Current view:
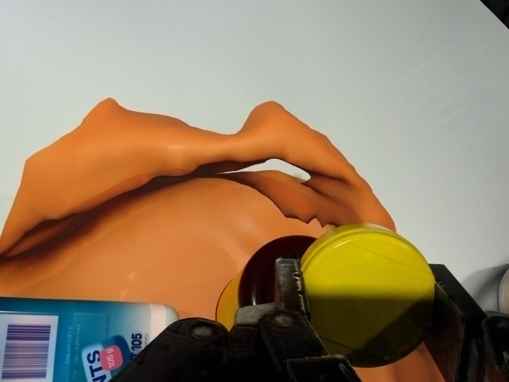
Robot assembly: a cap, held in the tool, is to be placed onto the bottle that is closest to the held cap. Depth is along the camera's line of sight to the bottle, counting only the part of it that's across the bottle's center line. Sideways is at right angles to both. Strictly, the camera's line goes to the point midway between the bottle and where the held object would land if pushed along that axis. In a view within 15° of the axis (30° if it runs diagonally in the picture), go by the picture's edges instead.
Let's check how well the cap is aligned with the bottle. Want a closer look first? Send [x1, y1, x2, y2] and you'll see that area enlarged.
[230, 162, 450, 382]
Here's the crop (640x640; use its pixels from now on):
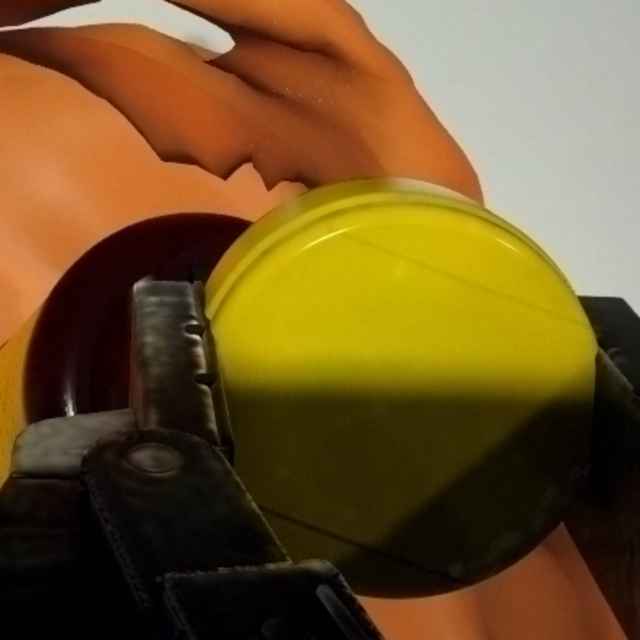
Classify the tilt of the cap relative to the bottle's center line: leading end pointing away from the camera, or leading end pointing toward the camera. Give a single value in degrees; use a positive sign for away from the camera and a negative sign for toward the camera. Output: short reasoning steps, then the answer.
Leading end at (376, 362)
10 mm back along its center line: (393, 393)
If it were straight, that would be at (413, 346)
The difference has a component of 33.5 px toward the camera
At about 9.2 px/mm, that's 33.5 / 9.2 = 3.6 mm
Its back end leans asin(3.6 / 10) = 21° that way, so its leading end points away from the camera
So: +21
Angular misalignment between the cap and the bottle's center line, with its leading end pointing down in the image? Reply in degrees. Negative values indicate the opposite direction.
-19
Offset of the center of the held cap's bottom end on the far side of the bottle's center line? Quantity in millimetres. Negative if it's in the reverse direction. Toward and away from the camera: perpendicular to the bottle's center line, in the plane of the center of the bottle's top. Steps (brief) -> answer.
Leading end at (376, 362), bottle at (266, 363)
Gap along the axis ≈ 22.1 mm
Pushed straight on, it lands at (307, 391)
Its miss has a component of 25.0 px away from the camera
Scale that way ≈ 7.89 px/mm
Offset = 25.0 / 7.89 = 3.2 mm
So: +3.2
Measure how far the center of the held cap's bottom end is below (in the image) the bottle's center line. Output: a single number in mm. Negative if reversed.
+5.0
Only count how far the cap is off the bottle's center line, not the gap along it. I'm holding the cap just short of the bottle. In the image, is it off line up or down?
down
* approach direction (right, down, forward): [-0.19, 0.32, 0.93]
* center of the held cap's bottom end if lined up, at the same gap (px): (329, 330)
